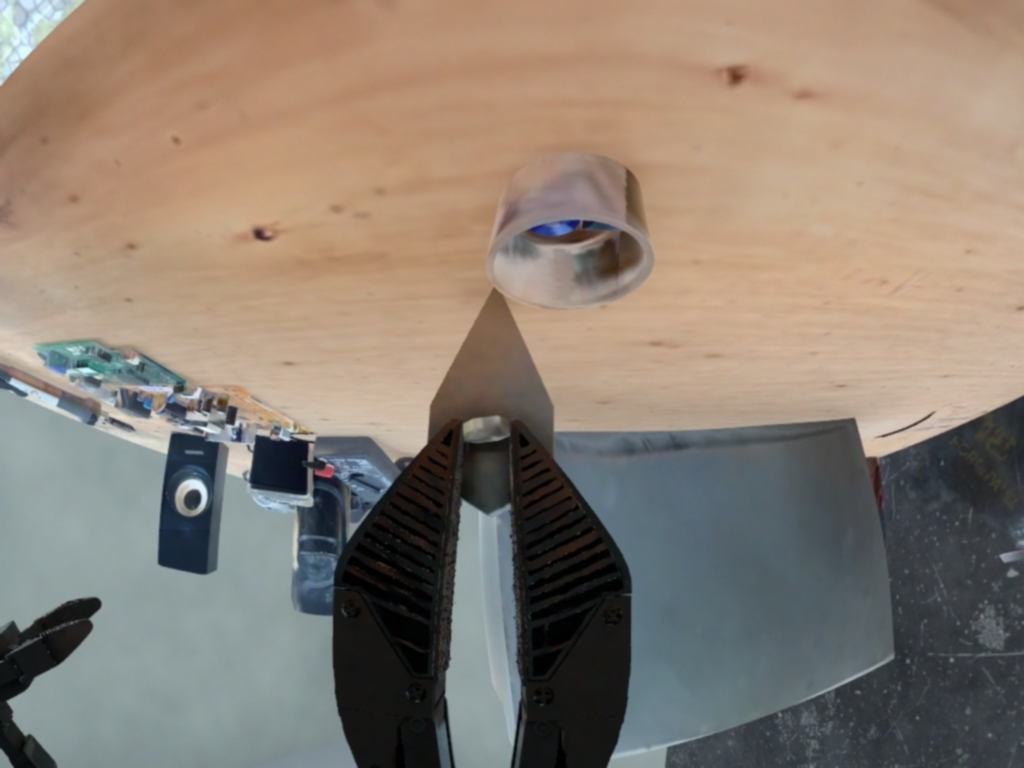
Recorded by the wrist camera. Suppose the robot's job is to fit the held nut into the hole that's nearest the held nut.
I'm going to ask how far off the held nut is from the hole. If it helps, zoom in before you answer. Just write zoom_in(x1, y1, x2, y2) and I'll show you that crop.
zoom_in(450, 400, 550, 500)
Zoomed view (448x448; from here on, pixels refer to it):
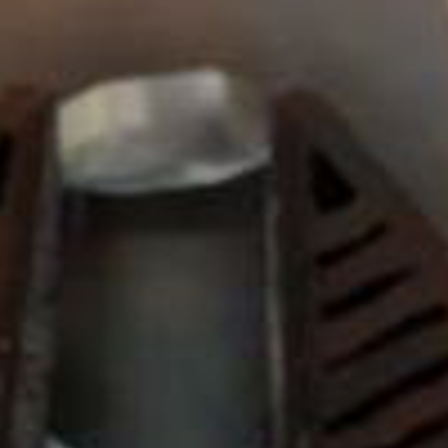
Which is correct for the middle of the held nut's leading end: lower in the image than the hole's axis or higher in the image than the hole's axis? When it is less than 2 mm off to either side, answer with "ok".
ok
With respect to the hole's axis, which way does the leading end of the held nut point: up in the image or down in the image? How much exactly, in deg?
Up, 3°
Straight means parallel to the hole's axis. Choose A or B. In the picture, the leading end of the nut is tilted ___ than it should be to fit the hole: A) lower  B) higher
B
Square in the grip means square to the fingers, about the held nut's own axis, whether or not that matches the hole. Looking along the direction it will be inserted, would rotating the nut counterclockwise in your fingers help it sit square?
No
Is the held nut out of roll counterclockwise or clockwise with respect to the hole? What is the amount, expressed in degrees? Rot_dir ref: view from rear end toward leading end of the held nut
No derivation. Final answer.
Counterclockwise, 9°
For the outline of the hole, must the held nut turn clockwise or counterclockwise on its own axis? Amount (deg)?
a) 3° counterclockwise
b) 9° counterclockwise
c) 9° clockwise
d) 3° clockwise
c
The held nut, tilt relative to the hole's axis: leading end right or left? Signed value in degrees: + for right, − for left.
-4
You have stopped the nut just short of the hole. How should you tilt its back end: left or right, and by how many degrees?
Left, 4°
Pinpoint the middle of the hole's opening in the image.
(178, 184)
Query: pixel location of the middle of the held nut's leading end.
(164, 150)
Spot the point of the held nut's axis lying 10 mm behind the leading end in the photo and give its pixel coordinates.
(161, 121)
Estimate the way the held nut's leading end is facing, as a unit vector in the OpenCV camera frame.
[-0.03, 0.29, 0.96]
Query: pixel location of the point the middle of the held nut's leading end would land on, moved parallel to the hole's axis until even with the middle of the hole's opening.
(175, 179)
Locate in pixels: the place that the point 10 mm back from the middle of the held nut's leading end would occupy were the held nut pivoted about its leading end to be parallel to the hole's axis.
(150, 112)
